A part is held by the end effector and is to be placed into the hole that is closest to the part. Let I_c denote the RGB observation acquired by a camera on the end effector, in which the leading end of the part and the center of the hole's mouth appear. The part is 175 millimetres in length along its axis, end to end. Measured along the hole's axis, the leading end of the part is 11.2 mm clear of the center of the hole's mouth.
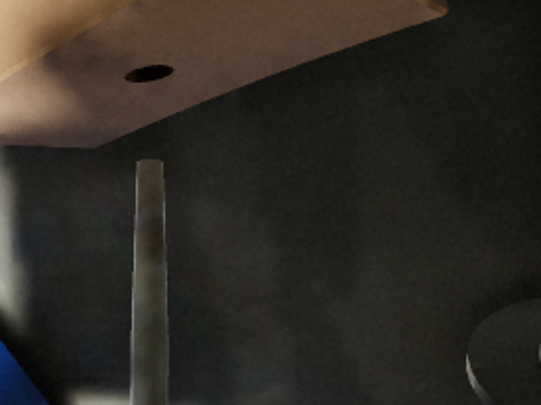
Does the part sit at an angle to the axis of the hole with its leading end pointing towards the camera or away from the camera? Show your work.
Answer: If it were straight, the part would be seen about 77° from end-on
It's seen about 73° from end-on
Its back end leans 77 - 73 = 4° towards the camera, so its leading end points away from the camera
=> away

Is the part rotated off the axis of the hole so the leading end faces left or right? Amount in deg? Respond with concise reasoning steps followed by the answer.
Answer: Leading end at (150, 162)
20 mm back along its center line: (149, 329)
If it were straight, that would be at (180, 327)
The difference has a component of 29.7 px left
At about 8.68 px/mm, that's 29.7 / 8.68 = 3.4 mm
Its back end leans asin(3.4 / 20) = 10° that way, so its leading end points right
=> right, 10°

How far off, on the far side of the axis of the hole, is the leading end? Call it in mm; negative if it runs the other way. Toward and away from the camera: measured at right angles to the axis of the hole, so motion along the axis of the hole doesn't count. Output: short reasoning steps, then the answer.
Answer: Leading end at (150, 162), hole at (149, 73)
Gap along the axis ≈ 11.2 mm
Pushed straight in, it lands at (133, 75)
Its miss has a component of 1.3 px towards the camera
Scale that way ≈ 2.58 px/mm
Offset = 1.3 / 2.58 = 0.5 mm
=> -0.5
